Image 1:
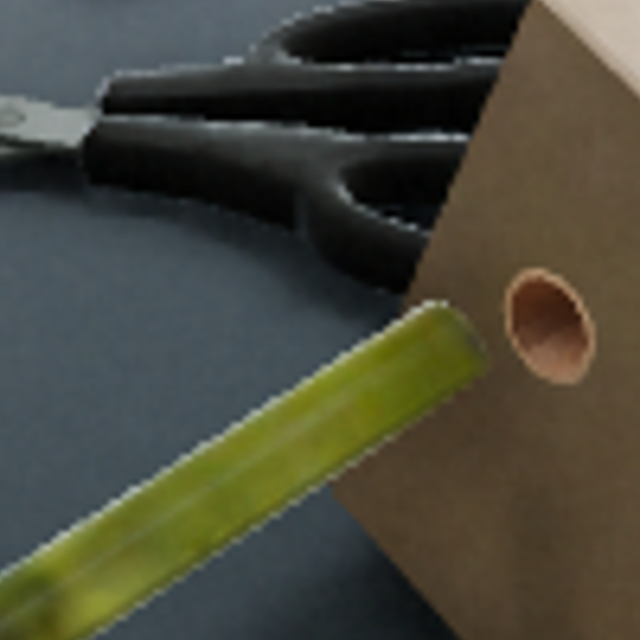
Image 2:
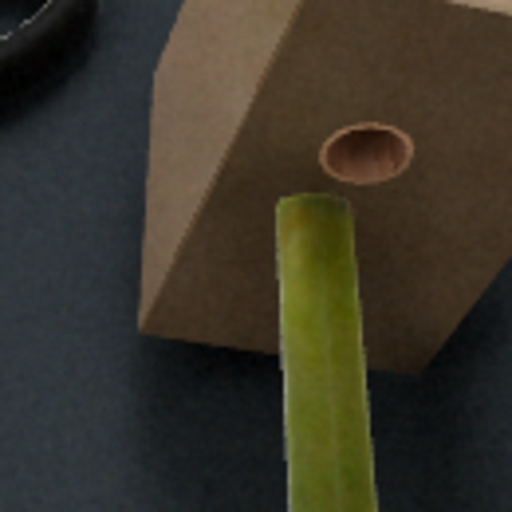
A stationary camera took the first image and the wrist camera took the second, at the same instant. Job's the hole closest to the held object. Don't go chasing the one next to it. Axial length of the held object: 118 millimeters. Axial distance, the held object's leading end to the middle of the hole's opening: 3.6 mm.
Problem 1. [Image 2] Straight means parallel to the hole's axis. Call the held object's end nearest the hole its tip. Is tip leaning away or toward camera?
toward

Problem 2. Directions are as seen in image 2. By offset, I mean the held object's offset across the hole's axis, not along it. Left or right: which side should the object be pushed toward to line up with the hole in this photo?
right

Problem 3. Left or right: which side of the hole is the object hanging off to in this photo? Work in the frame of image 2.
left

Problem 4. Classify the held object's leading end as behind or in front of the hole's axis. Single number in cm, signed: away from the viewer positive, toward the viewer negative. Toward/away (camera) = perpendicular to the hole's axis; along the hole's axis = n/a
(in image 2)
0.2

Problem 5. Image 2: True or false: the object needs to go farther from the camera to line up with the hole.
False
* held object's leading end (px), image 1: (464, 333)
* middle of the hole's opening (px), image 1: (548, 327)
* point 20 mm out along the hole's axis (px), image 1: (366, 428)
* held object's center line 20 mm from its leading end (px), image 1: (280, 457)
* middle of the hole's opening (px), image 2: (366, 154)
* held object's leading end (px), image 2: (312, 198)
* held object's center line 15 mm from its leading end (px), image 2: (320, 349)
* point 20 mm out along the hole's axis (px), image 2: (385, 341)
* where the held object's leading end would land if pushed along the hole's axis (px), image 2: (310, 168)
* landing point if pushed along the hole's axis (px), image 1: (495, 316)
